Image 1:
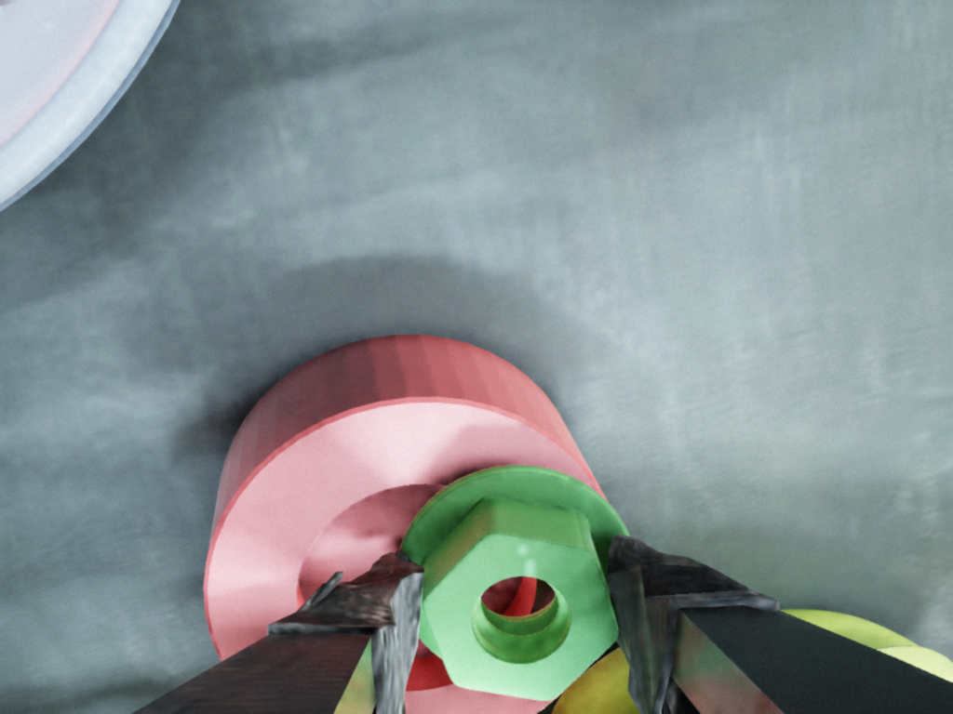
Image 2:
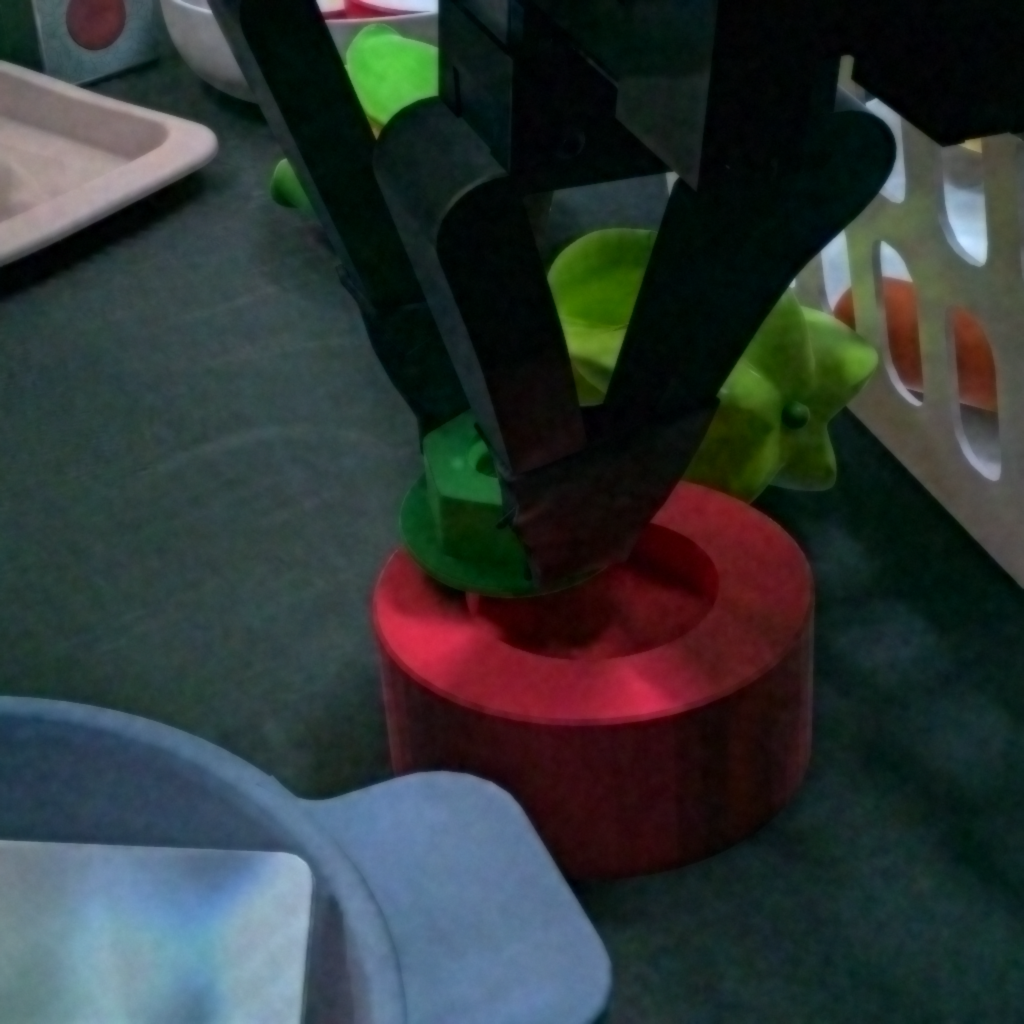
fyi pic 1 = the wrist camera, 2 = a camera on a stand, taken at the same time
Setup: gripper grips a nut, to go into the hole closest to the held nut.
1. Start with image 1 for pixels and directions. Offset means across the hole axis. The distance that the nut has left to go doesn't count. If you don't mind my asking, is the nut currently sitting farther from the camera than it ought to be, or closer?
closer
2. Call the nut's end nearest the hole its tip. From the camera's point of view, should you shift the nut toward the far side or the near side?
The far side
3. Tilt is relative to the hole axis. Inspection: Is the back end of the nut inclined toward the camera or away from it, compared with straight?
The back end is inclined 5° toward the camera.
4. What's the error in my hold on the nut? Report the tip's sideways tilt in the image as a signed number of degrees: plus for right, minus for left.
7°
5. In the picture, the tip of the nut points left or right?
right
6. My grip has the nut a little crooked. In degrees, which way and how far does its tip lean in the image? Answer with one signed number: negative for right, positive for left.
-7°
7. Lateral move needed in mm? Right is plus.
-14 mm
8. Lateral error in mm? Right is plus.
14 mm
